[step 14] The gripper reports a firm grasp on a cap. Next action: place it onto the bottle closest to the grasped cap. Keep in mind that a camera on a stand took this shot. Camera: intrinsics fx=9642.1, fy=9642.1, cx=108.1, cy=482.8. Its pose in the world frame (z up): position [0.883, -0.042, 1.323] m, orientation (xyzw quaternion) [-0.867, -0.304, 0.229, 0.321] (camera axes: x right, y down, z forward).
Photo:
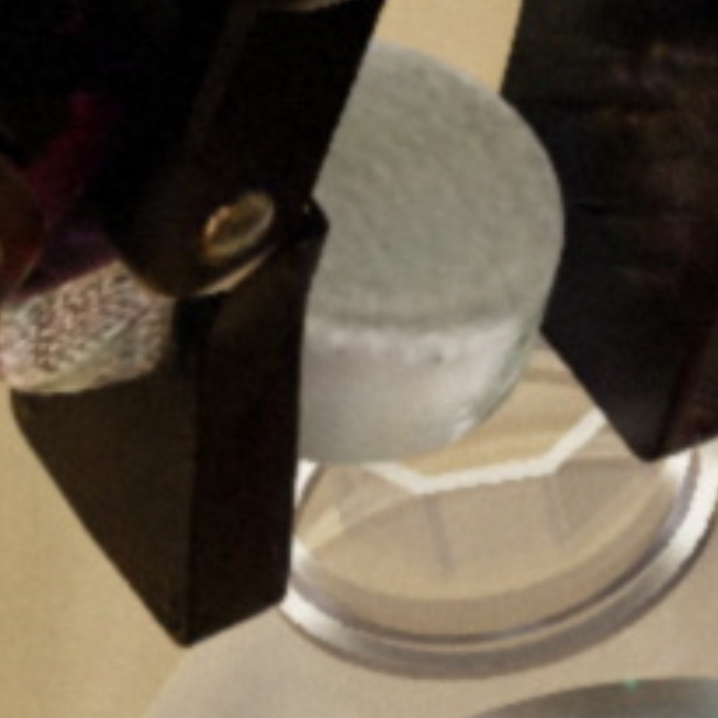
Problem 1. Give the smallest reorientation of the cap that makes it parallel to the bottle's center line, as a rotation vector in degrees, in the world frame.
[7, -17, 0]
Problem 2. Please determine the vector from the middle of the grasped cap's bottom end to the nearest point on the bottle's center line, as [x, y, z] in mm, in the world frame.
[2.4, 8.2, 0.0]
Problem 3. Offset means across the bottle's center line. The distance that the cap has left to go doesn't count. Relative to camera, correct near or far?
Far
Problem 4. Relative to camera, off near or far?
Near
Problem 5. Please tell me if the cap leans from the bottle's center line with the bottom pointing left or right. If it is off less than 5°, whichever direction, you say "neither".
left
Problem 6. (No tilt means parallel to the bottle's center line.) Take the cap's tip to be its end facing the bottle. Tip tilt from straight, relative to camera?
9.4° away from the camera.
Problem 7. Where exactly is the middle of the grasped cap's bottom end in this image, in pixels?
(322, 298)
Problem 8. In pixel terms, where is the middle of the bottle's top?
(475, 370)
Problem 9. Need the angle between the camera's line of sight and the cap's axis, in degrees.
40.3
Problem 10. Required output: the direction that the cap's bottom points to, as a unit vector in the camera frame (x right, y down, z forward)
[-0.09, 0.62, 0.78]
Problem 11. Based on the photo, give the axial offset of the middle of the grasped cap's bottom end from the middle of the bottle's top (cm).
1.19
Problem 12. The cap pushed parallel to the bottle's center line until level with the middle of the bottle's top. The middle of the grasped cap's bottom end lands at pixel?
(358, 436)
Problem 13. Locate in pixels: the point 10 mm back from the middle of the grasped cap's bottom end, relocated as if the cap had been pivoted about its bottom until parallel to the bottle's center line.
(291, 179)
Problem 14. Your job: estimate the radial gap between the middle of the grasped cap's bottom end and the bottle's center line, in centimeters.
0.85
